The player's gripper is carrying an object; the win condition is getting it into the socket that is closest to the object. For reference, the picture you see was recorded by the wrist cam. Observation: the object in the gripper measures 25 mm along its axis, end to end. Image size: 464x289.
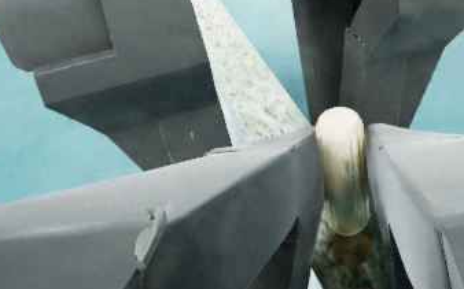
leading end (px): (348,223)
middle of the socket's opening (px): (351,248)
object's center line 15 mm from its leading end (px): (342,161)
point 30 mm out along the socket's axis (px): (337,102)
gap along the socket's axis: 1.3 mm
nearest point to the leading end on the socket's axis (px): (350,242)
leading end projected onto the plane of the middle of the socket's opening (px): (348,228)
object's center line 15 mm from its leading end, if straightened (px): (341,155)

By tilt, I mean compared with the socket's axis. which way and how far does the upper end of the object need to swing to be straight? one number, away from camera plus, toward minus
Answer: +7°

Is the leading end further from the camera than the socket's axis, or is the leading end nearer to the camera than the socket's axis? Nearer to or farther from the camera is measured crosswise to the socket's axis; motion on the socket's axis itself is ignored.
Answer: further

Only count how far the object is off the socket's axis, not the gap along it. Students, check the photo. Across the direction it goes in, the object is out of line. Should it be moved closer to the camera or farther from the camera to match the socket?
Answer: Closer

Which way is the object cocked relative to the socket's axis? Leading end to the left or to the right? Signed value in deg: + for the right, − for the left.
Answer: 0
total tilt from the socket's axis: 7°
